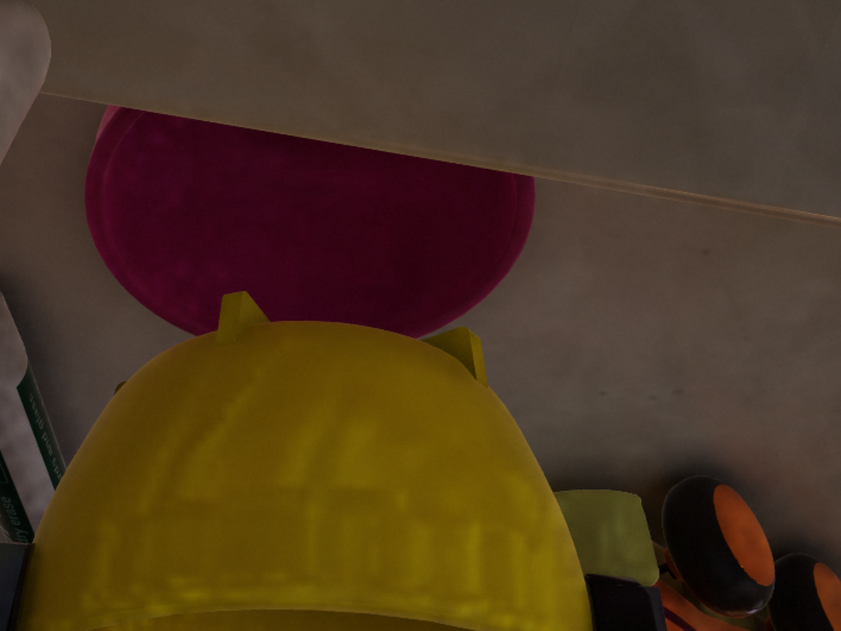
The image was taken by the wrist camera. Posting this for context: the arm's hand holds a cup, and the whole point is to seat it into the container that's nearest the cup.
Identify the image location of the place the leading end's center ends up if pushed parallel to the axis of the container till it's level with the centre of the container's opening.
[310, 218]
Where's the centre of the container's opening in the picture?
[310, 220]
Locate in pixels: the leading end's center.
[310, 385]
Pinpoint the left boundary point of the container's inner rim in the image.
[102, 220]
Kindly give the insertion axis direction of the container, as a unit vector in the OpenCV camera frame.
[-0.01, -0.69, 0.73]
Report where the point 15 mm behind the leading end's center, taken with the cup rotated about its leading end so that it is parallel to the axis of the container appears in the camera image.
[310, 499]
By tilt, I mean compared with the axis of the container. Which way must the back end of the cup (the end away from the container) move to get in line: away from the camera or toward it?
Toward it
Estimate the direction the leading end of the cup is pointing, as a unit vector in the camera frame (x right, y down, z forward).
[0.02, -0.80, 0.60]
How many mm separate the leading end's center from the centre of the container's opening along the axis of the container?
27.0 mm
